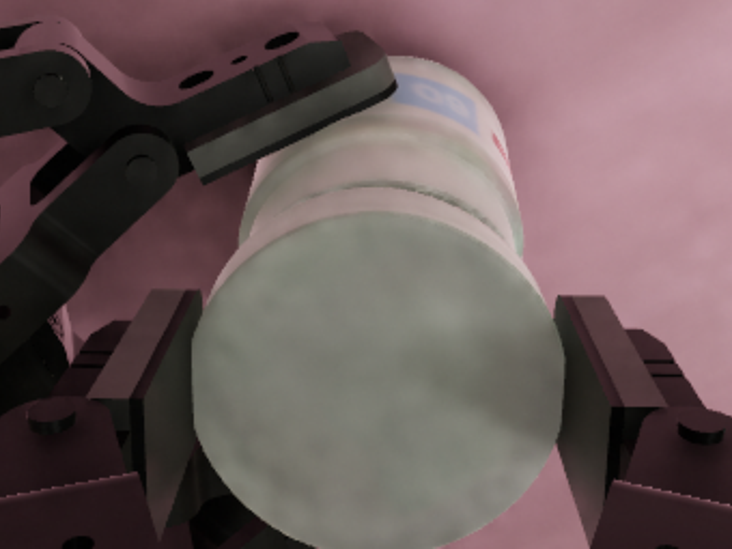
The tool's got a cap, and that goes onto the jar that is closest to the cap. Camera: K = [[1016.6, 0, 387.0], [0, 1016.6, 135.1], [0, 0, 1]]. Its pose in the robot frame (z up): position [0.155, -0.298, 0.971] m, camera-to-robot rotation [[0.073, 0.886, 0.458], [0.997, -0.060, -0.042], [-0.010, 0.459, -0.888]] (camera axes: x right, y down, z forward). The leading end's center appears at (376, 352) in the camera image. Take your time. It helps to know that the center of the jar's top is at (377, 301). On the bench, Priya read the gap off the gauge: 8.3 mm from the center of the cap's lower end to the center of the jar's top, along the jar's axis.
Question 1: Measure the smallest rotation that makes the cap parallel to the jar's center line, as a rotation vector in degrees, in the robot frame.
[1, 13, 0]
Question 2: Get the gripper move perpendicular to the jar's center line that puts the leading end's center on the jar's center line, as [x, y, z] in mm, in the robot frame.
[-3.6, 0.4, 0.0]
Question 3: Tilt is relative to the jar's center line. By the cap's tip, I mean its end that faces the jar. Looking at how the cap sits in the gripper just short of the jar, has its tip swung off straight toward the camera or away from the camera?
Its tip has swung 13° away from the camera.
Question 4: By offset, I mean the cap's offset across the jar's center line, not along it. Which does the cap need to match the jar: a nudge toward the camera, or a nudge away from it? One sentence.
It needs a nudge toward the camera.
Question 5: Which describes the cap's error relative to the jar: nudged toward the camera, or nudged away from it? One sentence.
It's nudged away from the camera.
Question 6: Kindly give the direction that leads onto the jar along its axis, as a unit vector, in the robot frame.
[0.00, 0.00, -1.00]
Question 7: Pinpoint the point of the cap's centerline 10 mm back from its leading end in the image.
(374, 383)
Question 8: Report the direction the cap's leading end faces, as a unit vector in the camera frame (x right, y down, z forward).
[0.01, -0.24, 0.97]
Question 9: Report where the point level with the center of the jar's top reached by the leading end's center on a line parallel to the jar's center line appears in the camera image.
(377, 319)
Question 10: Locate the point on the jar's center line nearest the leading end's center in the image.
(376, 334)
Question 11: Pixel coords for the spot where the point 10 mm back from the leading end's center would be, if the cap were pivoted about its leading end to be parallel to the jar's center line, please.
(374, 396)
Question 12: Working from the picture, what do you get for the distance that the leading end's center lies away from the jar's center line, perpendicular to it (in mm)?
3.6 mm
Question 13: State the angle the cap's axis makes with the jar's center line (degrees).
13°
